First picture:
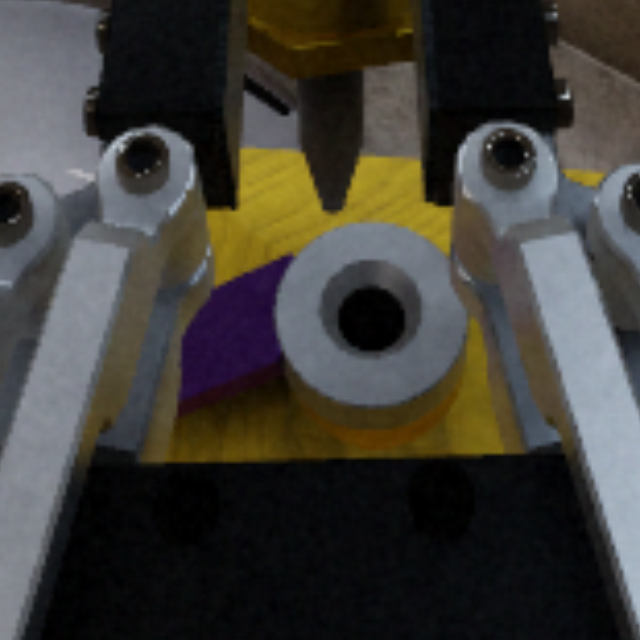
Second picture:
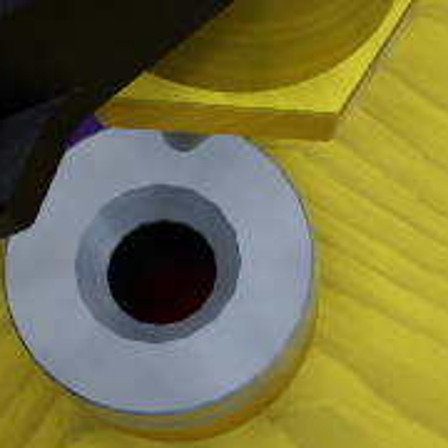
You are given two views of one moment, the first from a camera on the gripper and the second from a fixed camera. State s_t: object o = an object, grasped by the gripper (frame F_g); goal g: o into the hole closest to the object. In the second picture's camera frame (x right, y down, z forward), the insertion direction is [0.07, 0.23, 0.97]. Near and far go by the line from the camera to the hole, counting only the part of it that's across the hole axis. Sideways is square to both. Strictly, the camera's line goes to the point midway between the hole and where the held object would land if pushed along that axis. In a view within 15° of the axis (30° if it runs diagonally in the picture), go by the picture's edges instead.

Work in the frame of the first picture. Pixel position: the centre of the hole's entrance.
[371, 307]
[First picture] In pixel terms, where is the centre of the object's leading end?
[332, 204]
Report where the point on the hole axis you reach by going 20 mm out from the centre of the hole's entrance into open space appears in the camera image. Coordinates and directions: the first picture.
[368, 221]
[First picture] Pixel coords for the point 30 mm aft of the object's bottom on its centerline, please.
[329, 30]
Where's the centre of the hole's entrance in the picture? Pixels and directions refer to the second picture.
[157, 263]
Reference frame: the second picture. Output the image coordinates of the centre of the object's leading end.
[182, 133]
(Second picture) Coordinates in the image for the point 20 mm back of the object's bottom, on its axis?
[204, 32]
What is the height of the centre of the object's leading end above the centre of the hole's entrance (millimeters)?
15.5 mm
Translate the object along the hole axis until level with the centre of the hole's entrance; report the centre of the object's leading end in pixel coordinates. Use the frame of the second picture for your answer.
[205, 193]
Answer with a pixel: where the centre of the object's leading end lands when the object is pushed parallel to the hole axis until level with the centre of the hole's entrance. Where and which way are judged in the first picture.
[336, 270]
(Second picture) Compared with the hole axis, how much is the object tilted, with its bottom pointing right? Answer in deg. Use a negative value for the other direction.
-13
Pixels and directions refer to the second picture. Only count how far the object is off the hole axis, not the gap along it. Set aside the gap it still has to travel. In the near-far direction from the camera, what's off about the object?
It's too far from the camera.
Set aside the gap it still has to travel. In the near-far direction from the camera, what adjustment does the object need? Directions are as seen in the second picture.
Move it nearer the camera.
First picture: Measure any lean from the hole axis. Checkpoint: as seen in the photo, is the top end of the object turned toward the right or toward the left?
right
